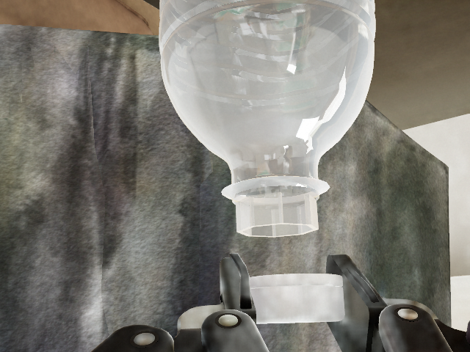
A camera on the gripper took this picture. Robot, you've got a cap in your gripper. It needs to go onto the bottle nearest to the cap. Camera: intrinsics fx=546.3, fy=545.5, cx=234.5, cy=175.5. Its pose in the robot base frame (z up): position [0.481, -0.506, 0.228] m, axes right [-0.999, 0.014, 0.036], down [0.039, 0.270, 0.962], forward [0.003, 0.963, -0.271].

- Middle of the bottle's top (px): (278, 230)
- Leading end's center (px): (291, 278)
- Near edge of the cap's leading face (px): (291, 273)
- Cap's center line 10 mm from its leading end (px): (293, 314)
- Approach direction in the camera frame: [-0.04, -0.96, 0.27]
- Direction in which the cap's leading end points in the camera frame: [-0.03, -0.96, 0.27]
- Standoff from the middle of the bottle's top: 13.2 mm
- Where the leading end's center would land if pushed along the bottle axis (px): (288, 232)
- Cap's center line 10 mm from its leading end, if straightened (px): (293, 314)
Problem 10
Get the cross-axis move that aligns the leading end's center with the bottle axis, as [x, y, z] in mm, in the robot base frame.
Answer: [3.2, -3.3, 0.0]
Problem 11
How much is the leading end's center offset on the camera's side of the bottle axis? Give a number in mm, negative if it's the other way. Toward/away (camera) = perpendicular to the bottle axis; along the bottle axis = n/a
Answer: -3.6
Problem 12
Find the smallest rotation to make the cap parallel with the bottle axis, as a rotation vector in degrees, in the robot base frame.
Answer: [0, -1, 0]
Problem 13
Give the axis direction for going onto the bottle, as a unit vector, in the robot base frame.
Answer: [0.00, 0.00, -1.00]
